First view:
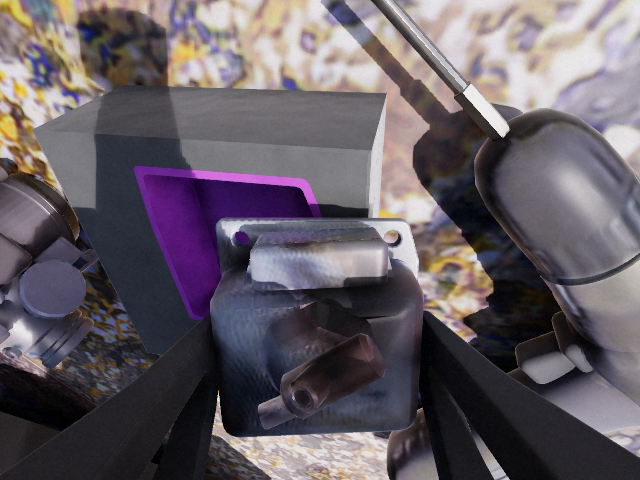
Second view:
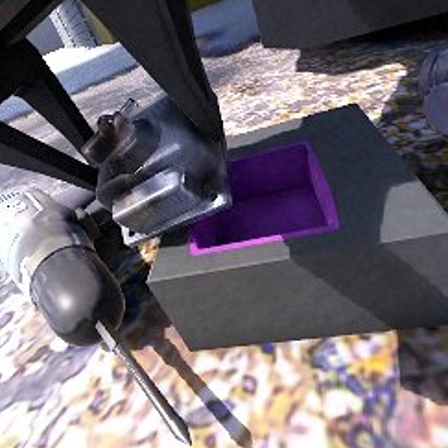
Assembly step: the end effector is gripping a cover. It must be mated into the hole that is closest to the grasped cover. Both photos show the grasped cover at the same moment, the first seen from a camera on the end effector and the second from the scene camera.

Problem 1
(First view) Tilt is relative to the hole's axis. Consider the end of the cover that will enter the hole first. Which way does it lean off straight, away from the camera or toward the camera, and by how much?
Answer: Away from the camera, 25°

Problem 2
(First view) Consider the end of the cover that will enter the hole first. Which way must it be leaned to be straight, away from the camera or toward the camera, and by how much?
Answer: Toward the camera, 25°

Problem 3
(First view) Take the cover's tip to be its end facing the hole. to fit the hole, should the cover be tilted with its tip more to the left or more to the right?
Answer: right

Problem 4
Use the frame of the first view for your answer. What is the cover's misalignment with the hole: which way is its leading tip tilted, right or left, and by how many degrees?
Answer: Left, 4 degrees

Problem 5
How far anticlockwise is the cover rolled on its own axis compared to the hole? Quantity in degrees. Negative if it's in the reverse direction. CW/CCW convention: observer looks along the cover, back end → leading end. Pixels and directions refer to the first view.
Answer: 0

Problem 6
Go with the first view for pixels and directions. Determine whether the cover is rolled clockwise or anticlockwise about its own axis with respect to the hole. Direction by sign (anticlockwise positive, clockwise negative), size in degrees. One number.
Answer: 0

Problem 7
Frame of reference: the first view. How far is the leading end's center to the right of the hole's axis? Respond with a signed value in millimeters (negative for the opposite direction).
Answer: 31.5

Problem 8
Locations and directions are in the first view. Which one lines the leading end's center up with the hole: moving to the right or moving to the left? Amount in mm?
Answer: left, 31.5 mm

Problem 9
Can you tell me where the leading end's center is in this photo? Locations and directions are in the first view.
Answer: (320,323)

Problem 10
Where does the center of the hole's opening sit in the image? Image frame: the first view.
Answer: (243,264)

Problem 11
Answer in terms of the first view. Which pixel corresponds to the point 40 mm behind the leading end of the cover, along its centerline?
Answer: (323,417)

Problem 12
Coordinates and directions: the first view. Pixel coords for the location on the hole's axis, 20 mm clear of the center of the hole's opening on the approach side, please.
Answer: (220,304)

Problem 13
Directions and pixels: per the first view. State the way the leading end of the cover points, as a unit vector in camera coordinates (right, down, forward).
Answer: [-0.01, -0.28, 0.96]

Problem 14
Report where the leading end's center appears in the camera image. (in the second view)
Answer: (174,169)

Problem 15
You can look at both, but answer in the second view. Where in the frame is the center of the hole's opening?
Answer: (253,190)

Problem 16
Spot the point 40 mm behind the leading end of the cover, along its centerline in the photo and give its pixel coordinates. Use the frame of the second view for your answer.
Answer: (112,117)

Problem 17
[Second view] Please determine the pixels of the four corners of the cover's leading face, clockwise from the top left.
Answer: (133,145), (221,95), (237,206), (123,253)

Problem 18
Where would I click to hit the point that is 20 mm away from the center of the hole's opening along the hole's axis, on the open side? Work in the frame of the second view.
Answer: (242,154)

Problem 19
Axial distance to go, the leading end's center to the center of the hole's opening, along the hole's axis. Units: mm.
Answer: 20.2 mm

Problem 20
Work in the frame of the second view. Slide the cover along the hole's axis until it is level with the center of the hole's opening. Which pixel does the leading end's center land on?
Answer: (189,203)

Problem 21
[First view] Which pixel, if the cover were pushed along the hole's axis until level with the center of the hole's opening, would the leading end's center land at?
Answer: (333,278)
